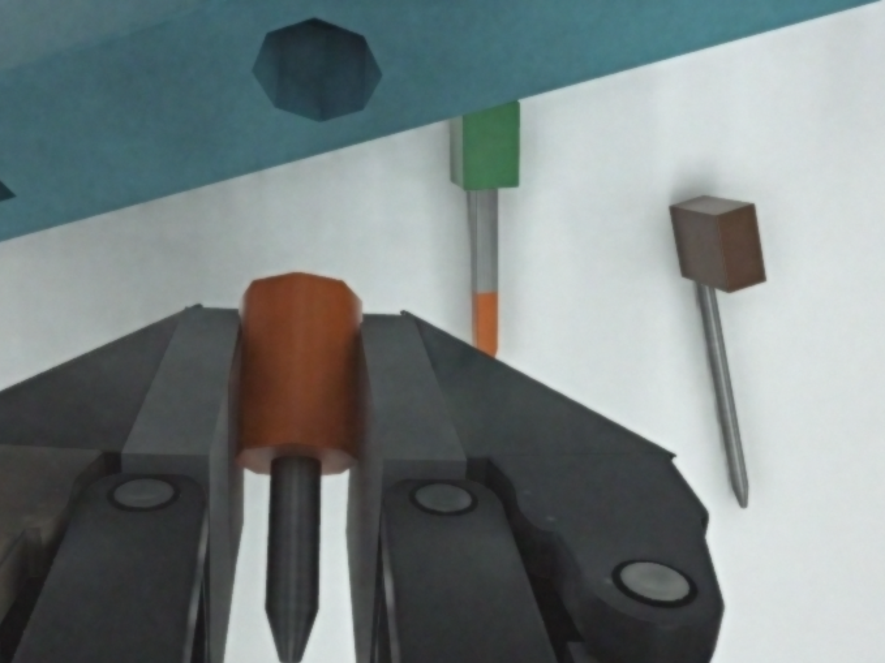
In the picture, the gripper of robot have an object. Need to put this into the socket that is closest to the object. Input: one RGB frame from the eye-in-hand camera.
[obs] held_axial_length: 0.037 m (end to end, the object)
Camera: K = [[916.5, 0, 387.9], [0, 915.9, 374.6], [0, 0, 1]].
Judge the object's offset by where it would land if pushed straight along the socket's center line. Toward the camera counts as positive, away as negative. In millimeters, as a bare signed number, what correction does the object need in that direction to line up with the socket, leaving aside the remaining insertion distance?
5.3
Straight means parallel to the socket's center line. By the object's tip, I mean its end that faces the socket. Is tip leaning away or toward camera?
toward
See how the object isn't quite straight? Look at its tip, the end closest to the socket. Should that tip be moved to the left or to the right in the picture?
Right
